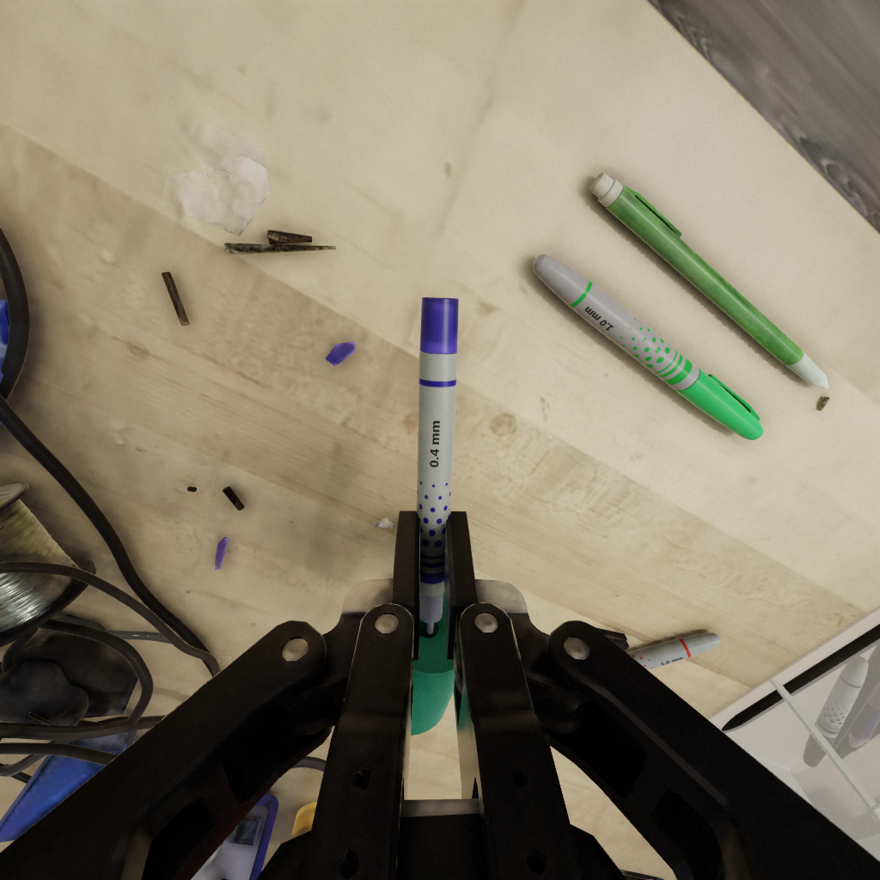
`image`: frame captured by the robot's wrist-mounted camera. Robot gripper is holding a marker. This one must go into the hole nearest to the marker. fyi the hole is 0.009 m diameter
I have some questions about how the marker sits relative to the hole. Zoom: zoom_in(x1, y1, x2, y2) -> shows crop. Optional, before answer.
zoom_in(360, 540, 500, 680)
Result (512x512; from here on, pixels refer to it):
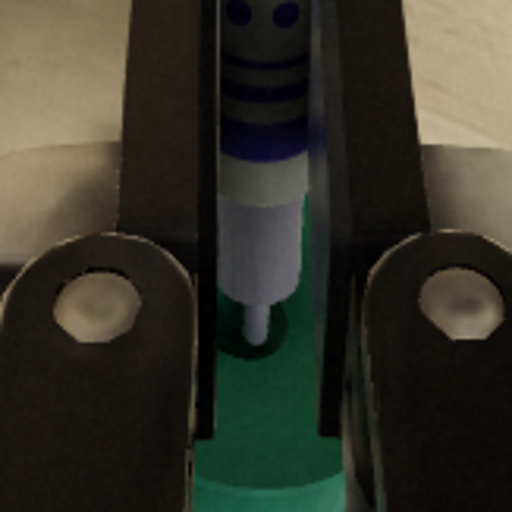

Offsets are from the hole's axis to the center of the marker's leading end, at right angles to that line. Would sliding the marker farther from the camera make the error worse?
No

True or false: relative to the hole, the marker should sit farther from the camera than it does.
True
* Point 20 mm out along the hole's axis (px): [291, 177]
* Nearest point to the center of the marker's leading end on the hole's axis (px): [246, 313]

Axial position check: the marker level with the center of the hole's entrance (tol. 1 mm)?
Yes
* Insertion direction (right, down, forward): [-0.24, 0.87, 0.44]
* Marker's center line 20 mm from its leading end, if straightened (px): [305, 197]
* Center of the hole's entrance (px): [244, 319]
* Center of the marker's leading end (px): [255, 341]
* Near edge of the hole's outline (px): [231, 356]
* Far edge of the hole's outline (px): [256, 284]

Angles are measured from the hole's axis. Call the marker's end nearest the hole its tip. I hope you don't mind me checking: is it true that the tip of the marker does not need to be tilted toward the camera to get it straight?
Yes
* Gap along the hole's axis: 0.0009 m
